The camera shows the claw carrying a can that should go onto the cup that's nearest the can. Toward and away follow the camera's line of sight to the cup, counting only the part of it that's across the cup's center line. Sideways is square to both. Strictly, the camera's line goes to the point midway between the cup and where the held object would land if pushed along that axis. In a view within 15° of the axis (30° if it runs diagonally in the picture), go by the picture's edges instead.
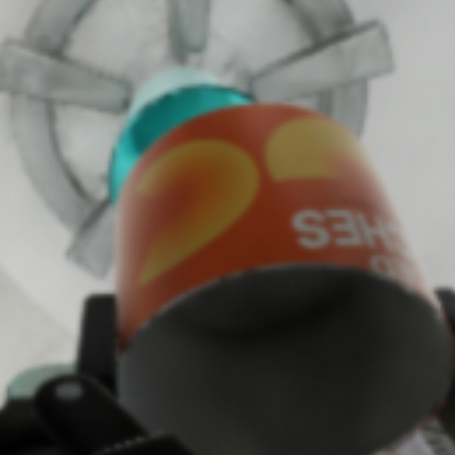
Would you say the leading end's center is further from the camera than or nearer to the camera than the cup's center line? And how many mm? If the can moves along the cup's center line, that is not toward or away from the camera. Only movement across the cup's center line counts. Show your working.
Leading end at (245, 218), cup at (201, 179)
Gap along the axis ≈ 12.7 mm
Pushed straight on, it lands at (238, 202)
Its miss has a component of 35.0 px further from the camera
Scale that way ≈ 3.63 px/mm
Offset = 35.0 / 3.63 = 9.6 mm
Answer: further, 9.6 mm
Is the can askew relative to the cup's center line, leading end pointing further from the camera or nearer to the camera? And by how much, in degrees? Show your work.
If it were straight, the can would be seen about 21° from end-on
It's seen about 38° from end-on
Its rear end leans 38 - 21 = 17° further from the camera, so its leading end points nearer to the camera
Answer: nearer, 17°
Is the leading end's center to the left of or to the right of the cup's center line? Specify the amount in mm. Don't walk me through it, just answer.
right, 7.0 mm
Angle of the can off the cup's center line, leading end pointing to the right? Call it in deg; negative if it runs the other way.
7
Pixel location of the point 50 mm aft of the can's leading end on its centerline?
(276, 370)
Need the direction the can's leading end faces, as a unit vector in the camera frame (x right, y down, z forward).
[0.02, -0.67, 0.74]
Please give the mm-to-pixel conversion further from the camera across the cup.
3.7
